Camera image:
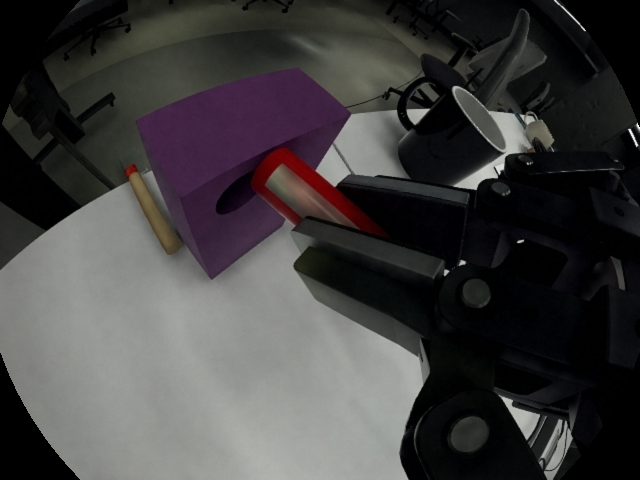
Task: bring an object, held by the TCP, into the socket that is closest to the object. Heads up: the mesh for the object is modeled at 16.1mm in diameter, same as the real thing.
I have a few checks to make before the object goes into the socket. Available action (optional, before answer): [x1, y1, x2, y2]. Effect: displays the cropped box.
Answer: [170, 90, 380, 300]
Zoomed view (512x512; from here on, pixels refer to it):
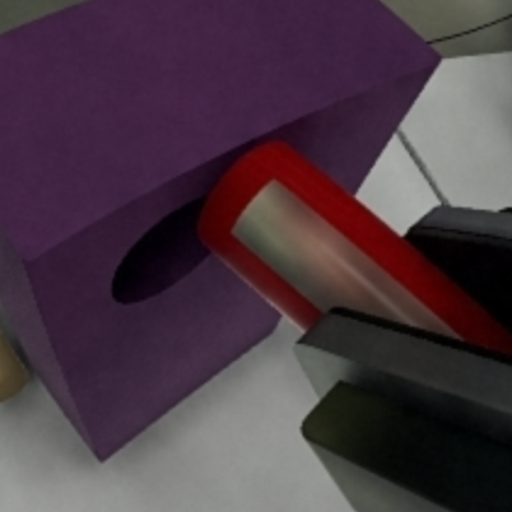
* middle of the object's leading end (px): (244, 192)
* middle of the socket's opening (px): (176, 250)
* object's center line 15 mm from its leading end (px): (332, 267)
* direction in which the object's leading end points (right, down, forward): [-0.75, -0.66, 0.06]
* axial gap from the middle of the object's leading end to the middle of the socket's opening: 1 mm
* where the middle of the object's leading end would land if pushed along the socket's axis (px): (237, 185)
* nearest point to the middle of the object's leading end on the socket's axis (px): (182, 257)
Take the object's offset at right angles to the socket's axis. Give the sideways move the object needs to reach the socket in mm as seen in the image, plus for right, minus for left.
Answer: -11 mm
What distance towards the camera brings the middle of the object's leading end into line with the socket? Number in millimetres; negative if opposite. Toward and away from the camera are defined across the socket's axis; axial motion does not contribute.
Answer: -3
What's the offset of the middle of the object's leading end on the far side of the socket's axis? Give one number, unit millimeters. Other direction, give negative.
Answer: -3
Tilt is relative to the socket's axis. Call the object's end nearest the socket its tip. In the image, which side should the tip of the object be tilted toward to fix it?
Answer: Right
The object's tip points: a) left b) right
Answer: a
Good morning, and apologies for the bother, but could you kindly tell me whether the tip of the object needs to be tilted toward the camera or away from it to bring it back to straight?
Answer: Toward
